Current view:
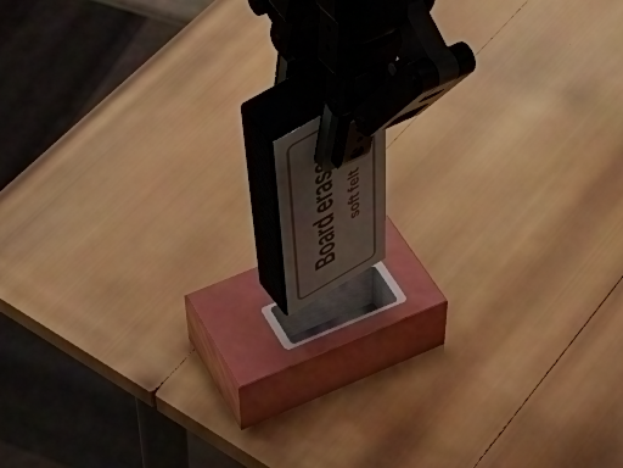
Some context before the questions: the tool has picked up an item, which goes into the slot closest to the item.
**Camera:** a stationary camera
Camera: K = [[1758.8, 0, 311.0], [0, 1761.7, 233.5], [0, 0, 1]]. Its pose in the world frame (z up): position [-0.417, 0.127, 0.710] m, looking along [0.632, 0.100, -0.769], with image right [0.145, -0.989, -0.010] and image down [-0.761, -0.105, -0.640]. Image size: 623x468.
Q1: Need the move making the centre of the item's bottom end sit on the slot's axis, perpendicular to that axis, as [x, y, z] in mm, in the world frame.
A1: [8.4, -4.0, 0.0]

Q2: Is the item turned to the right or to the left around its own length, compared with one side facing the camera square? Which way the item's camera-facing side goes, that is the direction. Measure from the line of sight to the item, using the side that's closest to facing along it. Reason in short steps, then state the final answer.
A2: Across its leading end, its midline runs from (272, 300) to (372, 241)
Square to the camera, that would run from (262, 274) to (383, 267)
So it's rolled about 32° to the right
Answer: Right

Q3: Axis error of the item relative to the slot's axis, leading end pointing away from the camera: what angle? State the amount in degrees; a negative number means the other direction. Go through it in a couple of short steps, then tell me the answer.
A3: If it were straight, the item would be seen about 39° from end-on
It's seen about 33° from end-on
Its top leans 39 - 33 = 6° nearer to the camera, so its leading end points further from the camera
Answer: 6

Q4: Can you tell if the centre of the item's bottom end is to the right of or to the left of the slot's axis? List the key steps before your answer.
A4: Leading end at (323, 270), slot at (334, 304)
Gap along the axis ≈ 35.6 mm
Pushed straight in, it lands at (323, 317)
Its miss has a component of 10.7 px to the left
Scale that way ≈ 2.08 px/mm
Offset = 10.7 / 2.08 = 5.1 mm
Answer: Left

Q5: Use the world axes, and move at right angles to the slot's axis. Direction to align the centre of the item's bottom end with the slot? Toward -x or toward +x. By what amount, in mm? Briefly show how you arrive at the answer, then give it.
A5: Move to the right ≈ 5.1 mm, along [0.14, -0.99, 0.00]
Move further from the camera ≈ 7.7 mm, along [0.99, 0.14, 0.00]
x: 5.1 × 0.14 + 7.7 × 0.99 = 8.3 mm
Answer: +x, 8.3 mm

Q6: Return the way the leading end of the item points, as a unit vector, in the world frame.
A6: [0.11, -0.01, -0.99]

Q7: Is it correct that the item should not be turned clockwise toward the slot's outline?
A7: No

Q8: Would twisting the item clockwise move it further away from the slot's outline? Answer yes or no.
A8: No

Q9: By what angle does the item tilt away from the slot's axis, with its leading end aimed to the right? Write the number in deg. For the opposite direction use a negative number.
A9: 1

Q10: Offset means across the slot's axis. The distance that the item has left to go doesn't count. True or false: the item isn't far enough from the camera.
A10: True

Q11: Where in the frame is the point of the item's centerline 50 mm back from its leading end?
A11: (319, 209)

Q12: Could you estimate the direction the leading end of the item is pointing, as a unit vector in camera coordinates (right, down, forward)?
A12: [0.03, 0.56, 0.83]

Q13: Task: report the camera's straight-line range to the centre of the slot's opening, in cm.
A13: 85.0 cm
